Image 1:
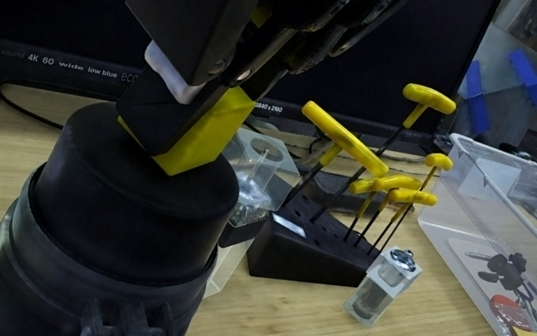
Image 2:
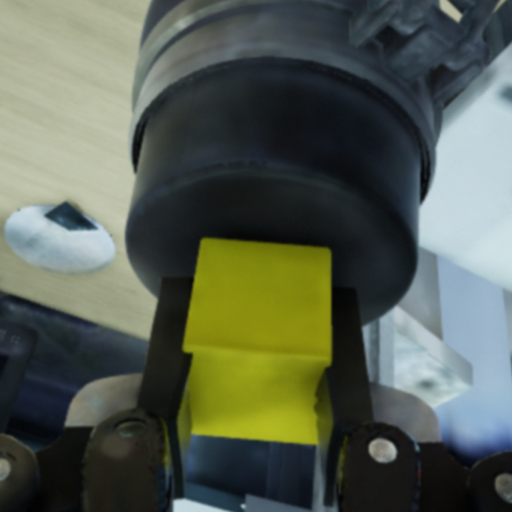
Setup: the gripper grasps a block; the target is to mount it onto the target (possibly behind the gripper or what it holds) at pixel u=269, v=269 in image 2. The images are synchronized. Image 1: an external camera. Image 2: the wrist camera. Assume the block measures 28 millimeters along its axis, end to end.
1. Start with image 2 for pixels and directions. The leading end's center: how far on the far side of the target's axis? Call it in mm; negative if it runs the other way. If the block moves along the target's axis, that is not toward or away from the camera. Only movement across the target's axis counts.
-1

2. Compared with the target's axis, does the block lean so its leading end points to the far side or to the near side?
Far side

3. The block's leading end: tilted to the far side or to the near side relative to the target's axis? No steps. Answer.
Far side

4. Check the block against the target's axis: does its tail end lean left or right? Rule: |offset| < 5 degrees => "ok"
ok

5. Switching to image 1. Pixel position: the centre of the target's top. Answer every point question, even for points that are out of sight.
(159, 152)

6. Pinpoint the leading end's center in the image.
(167, 141)

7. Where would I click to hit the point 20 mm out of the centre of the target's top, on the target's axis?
(183, 104)

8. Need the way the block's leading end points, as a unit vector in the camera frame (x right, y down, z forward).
[-0.57, 0.67, 0.48]

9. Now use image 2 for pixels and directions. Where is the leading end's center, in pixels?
(265, 286)

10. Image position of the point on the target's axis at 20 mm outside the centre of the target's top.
(260, 350)

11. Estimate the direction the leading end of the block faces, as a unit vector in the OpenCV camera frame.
[0.07, -0.62, 0.78]

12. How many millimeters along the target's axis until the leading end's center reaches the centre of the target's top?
5 mm

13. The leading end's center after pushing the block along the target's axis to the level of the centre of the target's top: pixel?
(267, 267)

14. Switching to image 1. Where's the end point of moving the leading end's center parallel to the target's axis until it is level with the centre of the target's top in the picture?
(161, 153)
